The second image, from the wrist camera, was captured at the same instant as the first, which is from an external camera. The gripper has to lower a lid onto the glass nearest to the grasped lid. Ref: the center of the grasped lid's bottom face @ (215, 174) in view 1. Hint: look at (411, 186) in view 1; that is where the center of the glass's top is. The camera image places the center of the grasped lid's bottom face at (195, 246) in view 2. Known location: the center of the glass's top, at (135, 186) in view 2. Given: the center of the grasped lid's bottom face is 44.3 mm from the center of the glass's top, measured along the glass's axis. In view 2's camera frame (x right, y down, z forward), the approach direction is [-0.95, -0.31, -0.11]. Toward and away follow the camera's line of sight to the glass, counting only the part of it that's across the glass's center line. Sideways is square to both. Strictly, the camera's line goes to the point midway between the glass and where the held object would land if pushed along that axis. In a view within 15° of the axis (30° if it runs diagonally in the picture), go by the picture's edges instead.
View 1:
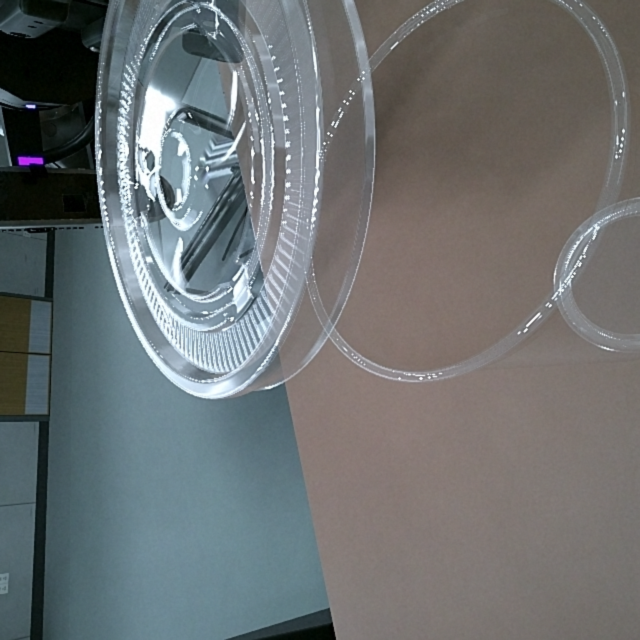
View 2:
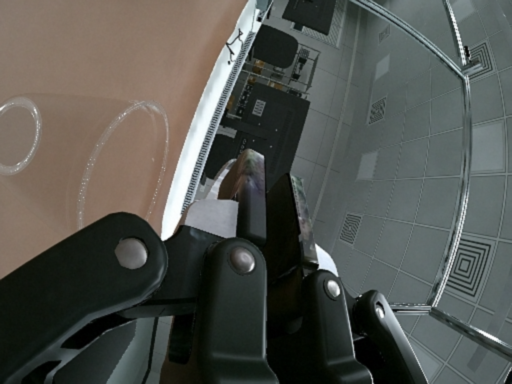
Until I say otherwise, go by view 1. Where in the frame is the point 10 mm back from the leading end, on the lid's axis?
(173, 171)
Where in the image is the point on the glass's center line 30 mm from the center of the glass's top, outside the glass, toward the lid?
(317, 147)
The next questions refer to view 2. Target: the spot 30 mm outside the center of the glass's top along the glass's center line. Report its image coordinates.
(182, 203)
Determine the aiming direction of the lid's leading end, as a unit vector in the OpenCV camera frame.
[-0.86, -0.38, -0.33]
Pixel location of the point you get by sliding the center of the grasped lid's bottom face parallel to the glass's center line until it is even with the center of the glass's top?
(123, 219)
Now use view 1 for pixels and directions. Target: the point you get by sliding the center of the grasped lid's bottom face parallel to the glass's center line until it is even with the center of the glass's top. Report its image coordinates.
(358, 220)
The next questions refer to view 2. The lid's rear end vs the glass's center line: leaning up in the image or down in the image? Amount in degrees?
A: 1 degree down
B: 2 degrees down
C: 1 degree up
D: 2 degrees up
B
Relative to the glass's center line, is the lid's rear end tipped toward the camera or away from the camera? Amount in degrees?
away, 14 degrees
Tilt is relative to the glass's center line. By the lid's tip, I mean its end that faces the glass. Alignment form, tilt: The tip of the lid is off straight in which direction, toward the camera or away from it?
The tip is off straight by 14° toward the camera.
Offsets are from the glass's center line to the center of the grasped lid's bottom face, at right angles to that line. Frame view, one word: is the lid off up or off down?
down
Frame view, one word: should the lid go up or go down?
up
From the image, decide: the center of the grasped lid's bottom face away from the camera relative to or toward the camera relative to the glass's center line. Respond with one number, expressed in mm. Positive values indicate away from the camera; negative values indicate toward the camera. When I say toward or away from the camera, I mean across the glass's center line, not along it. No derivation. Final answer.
-1.3
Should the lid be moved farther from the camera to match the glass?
Yes
